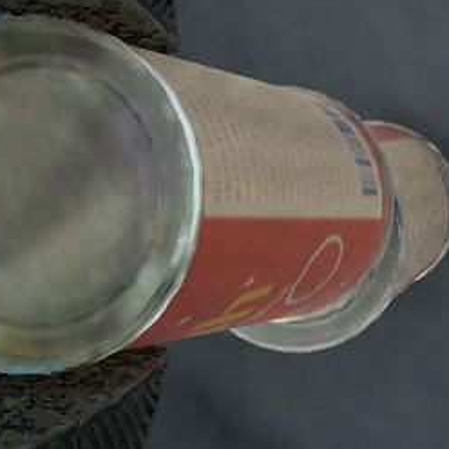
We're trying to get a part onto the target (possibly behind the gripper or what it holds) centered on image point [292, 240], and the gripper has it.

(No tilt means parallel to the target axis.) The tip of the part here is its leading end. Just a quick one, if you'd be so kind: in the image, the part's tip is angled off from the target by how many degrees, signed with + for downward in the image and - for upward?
+7.8°
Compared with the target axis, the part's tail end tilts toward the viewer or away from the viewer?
away
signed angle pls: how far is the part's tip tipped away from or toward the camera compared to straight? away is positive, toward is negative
-4.9°
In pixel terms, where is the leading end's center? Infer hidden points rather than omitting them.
(282, 204)
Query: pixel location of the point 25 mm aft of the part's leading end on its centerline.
(229, 202)
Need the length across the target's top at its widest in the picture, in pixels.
230
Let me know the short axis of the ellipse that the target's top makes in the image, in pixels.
222
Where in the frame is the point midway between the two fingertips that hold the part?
(150, 199)
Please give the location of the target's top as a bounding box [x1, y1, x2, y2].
[179, 125, 405, 352]
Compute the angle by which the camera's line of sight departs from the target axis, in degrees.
17.3
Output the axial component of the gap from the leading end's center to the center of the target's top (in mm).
7
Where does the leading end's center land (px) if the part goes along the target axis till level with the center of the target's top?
(291, 201)
